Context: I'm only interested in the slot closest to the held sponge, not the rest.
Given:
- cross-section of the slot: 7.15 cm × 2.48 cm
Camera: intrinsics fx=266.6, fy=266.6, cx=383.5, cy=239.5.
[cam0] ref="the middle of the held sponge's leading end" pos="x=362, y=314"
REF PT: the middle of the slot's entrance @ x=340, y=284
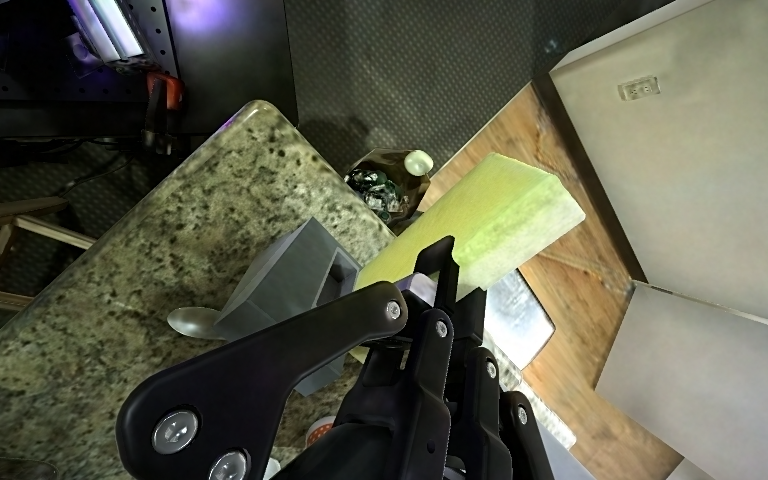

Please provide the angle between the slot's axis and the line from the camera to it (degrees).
60°
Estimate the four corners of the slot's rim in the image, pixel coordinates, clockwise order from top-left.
x=337, y=250, x=357, y=270, x=342, y=330, x=314, y=305
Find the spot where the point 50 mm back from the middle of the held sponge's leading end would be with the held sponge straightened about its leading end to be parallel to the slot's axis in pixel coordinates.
x=431, y=270
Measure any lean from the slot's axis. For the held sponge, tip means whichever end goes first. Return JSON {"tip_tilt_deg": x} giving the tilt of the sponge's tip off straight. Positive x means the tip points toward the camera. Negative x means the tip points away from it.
{"tip_tilt_deg": -3}
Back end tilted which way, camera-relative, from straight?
Toward the camera.
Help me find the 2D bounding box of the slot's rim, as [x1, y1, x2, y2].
[314, 250, 357, 330]
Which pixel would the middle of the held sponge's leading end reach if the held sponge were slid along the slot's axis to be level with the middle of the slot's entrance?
x=339, y=328
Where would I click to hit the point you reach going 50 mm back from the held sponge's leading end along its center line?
x=424, y=263
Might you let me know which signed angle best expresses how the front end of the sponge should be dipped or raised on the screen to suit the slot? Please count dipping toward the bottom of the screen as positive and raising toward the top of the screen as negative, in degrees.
-6°
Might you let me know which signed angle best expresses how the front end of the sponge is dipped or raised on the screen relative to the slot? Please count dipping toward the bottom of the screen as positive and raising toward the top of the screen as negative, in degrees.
+6°
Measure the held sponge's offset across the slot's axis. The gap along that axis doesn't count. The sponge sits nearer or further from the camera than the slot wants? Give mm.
Nearer, 29.3 mm.
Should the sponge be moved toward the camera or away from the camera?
away from the camera
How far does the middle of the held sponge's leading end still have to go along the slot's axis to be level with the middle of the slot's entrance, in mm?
19.5 mm
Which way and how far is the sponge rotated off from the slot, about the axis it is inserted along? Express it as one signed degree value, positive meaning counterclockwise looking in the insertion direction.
-2°
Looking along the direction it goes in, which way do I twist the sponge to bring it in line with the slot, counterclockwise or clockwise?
Twist it 2° counterclockwise.
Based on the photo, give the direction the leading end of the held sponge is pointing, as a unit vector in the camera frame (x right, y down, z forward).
[-0.69, 0.64, 0.33]
